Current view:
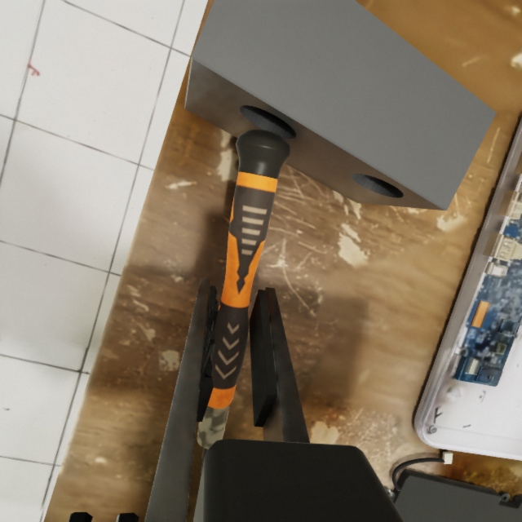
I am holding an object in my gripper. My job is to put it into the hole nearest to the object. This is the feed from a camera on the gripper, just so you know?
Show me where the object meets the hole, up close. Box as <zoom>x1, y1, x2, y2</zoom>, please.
<zoom>120, 70, 360, 310</zoom>
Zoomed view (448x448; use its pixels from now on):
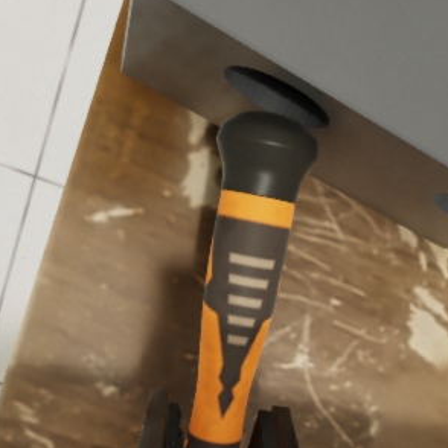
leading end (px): (273, 113)
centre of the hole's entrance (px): (276, 98)
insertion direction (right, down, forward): [0.42, -0.90, -0.09]
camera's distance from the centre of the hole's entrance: 12.5 cm
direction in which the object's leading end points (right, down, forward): [0.19, -0.96, -0.21]
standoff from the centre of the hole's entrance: 1.2 mm
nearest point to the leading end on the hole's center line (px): (274, 105)
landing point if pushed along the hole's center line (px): (276, 107)

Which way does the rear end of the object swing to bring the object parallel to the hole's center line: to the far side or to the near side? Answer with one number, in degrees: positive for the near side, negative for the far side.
5

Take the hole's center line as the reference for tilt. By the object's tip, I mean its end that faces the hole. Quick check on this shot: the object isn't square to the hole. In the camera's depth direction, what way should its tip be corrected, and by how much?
Away from the camera, 5°

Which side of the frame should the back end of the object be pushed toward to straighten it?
Left

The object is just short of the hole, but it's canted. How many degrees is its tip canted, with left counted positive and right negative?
+14°

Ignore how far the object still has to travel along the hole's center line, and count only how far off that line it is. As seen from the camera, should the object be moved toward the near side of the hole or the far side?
near
